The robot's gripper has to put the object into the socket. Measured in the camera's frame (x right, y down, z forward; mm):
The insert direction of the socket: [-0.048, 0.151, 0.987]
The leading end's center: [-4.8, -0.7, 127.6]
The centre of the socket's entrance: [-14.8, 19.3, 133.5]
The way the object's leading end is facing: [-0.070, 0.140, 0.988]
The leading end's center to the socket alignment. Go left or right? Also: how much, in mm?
9.5 mm left
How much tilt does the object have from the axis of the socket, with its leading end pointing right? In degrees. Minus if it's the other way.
-1
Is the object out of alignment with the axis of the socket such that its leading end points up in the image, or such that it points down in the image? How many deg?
1 deg up
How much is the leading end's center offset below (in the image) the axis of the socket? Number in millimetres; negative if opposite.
-18.8
